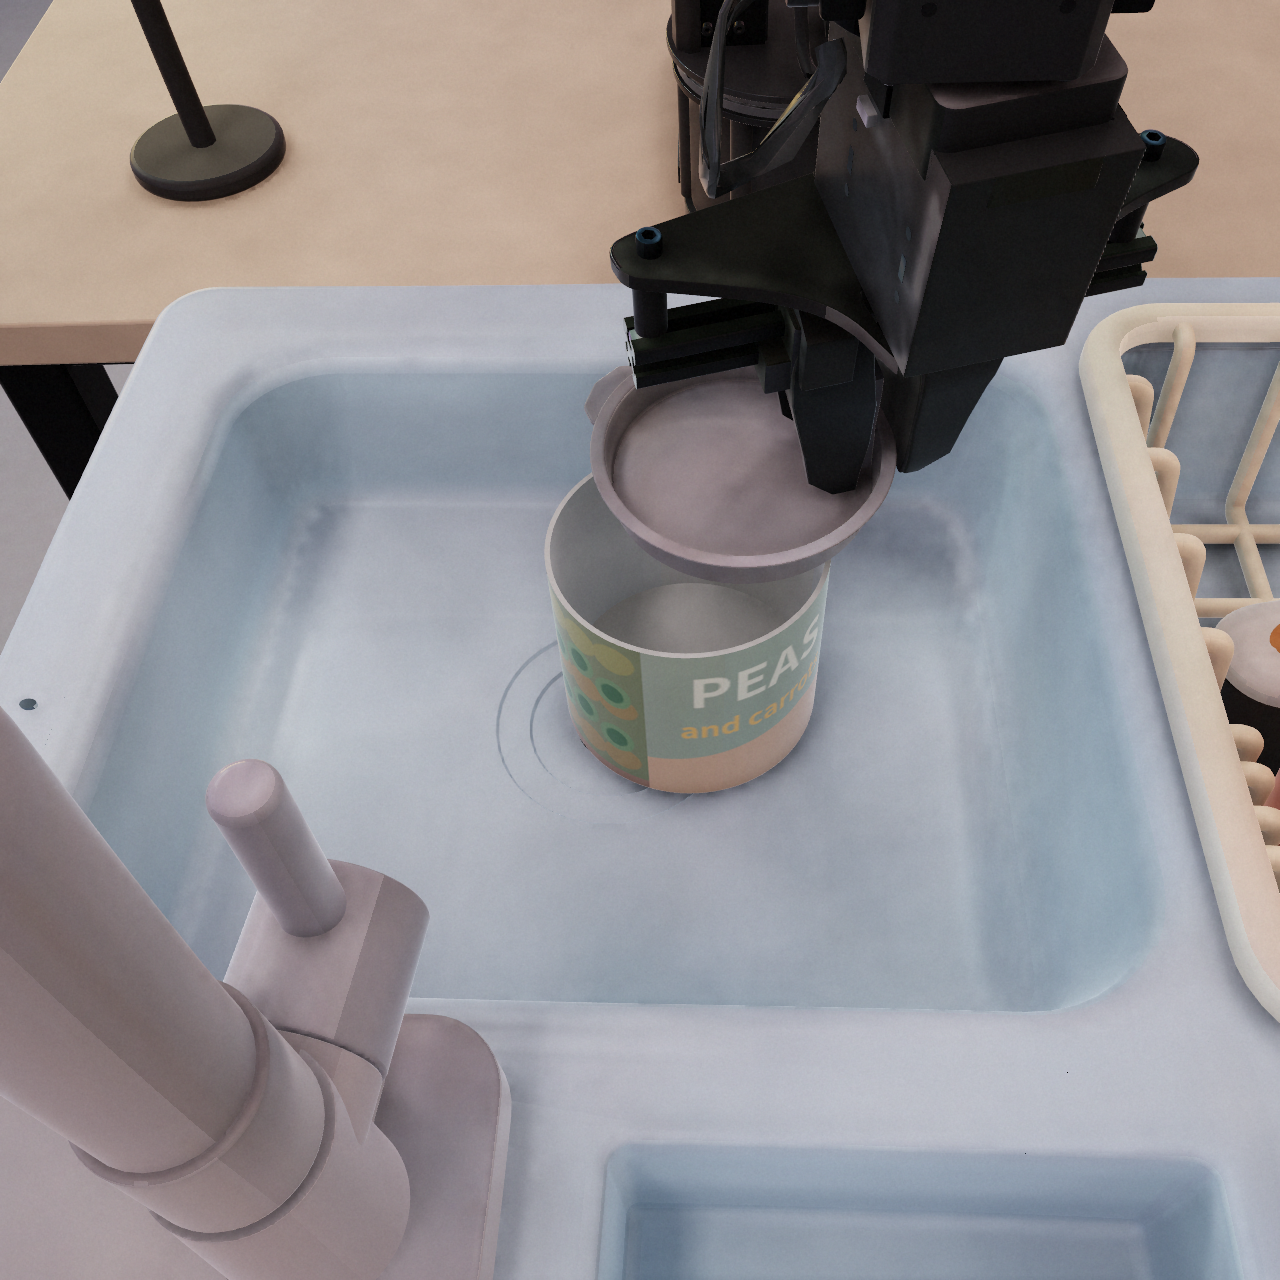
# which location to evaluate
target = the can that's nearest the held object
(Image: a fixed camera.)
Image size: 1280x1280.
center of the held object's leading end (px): [740, 477]
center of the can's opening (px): [687, 543]
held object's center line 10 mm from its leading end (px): [742, 446]
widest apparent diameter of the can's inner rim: 277 px
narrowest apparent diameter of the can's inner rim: 207 px
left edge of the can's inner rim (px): [549, 542]
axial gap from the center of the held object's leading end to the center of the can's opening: 3.6 mm
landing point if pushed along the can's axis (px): [740, 488]
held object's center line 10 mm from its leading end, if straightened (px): [741, 444]

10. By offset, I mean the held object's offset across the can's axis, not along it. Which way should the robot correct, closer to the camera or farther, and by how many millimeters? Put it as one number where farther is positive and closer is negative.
-16.6 mm

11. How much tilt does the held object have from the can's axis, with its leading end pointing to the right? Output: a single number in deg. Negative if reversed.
-0.1

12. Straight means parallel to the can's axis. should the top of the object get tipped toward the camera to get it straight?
no

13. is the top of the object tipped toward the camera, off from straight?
yes
